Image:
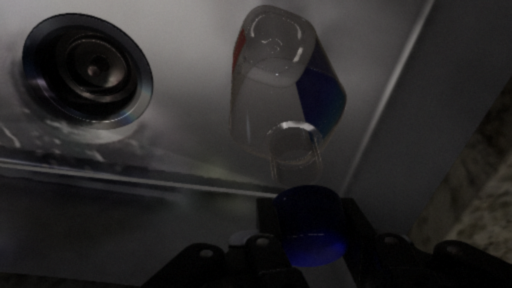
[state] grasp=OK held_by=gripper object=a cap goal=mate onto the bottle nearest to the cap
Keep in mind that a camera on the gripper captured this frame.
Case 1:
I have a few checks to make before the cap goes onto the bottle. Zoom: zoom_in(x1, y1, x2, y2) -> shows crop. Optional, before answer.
zoom_in(220, 110, 390, 280)
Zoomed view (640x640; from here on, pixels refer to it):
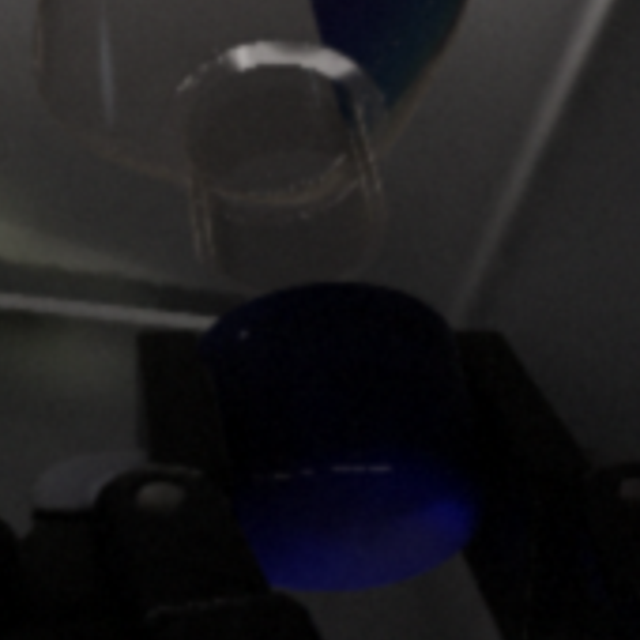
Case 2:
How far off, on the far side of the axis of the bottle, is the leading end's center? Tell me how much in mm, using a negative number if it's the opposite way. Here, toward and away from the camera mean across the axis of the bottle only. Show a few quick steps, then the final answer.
Leading end at (321, 363), bottle at (289, 229)
Gap along the axis ≈ 22.6 mm
Pushed straight on, it lands at (298, 239)
Its miss has a component of 11.6 px further from the camera
Scale that way ≈ 5.94 px/mm
Offset = 11.6 / 5.94 = 2.0 mm
So: +2.0
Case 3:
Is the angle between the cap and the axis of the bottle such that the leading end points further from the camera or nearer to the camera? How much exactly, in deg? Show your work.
If it were straight, the cap would be seen about 45° from end-on
It's seen about 56° from end-on
Its tail end leans 56 - 45 = 11° further from the camera, so its leading end points nearer to the camera
So: Nearer, 11°
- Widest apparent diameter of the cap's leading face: 269 px
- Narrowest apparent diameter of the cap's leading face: 153 px
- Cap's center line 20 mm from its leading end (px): (343, 519)
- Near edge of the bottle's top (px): (274, 151)
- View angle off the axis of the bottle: 40°
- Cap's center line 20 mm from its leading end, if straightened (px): (348, 498)
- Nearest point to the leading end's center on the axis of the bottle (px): (312, 352)
